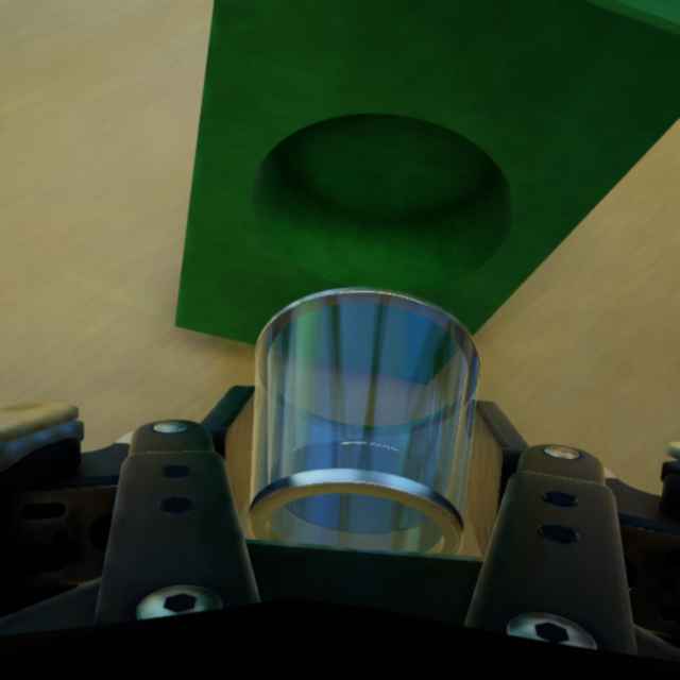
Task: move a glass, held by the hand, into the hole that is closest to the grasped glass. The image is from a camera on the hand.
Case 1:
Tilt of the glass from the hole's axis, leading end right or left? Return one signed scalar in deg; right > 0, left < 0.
-1

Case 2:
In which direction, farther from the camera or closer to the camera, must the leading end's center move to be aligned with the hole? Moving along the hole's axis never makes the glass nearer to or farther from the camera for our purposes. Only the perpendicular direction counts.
Closer

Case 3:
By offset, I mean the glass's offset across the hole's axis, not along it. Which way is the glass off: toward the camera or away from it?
Away from the camera, 23.2 mm.

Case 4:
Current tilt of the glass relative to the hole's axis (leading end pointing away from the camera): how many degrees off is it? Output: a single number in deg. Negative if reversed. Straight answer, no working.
+12

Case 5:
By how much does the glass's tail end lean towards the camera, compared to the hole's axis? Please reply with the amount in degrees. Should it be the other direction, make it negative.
+12
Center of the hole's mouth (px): [380, 217]
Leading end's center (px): [366, 367]
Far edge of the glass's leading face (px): [360, 431]
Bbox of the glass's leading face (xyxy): [255, 285, 481, 431]
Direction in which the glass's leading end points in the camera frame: [0.08, -0.74, 0.67]
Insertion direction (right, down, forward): [0.11, -0.86, 0.50]
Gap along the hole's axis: 23.3 mm
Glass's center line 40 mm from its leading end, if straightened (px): [347, 552]
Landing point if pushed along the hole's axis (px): [376, 281]
